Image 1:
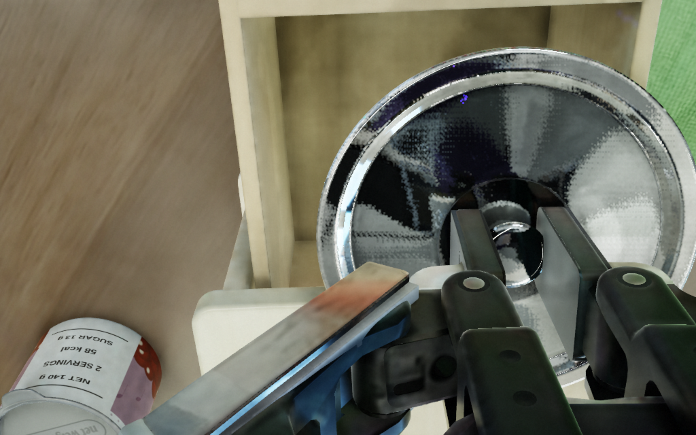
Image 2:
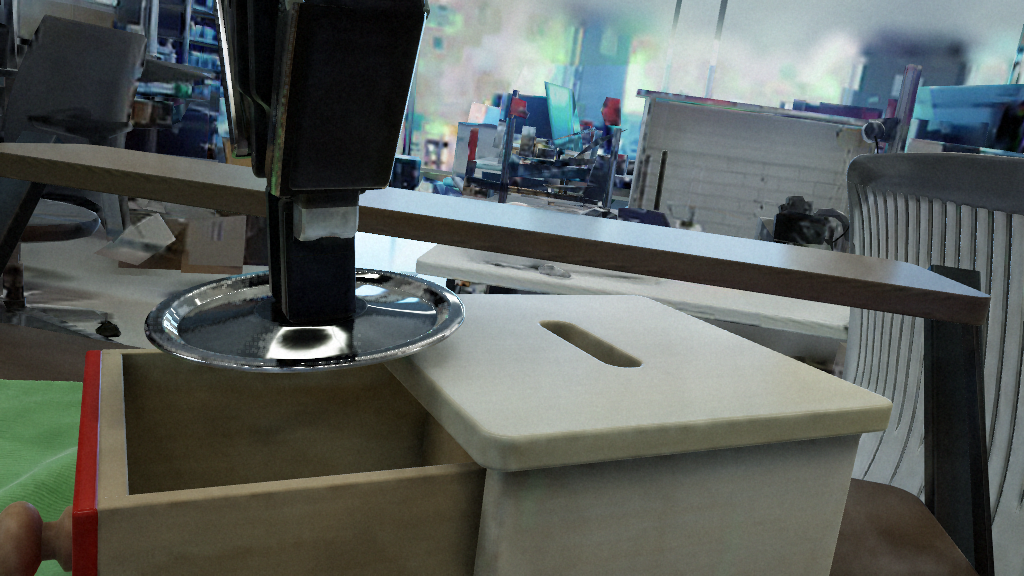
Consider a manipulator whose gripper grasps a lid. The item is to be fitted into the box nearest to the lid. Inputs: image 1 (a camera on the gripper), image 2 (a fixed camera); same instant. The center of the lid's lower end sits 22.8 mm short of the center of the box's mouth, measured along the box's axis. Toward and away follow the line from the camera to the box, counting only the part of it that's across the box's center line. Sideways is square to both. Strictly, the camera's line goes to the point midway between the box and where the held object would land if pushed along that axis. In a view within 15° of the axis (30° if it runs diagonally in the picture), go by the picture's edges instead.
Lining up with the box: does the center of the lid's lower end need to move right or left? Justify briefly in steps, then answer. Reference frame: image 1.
Leading end at (503, 237), box at (434, 205)
Gap along the axis ≈ 22.8 mm
Pushed straight in, it lands at (487, 197)
Its miss has a component of 51.9 px right
Scale that way ≈ 3.44 px/mm
Offset = 51.9 / 3.44 = 15.1 mm
=> left
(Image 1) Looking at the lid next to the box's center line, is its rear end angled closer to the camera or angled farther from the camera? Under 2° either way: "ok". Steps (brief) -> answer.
If it were straight, the lid would be seen about 33° from end-on
It's seen about 26° from end-on
Its rear end leans 33 - 26 = 7° closer to the camera, so its leading end points farther from the camera
=> closer
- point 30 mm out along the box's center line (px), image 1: (448, 260)
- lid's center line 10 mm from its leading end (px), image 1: (510, 253)
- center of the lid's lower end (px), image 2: (312, 318)
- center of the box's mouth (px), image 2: (323, 401)
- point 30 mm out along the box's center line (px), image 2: (331, 308)
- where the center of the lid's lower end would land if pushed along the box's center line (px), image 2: (307, 384)
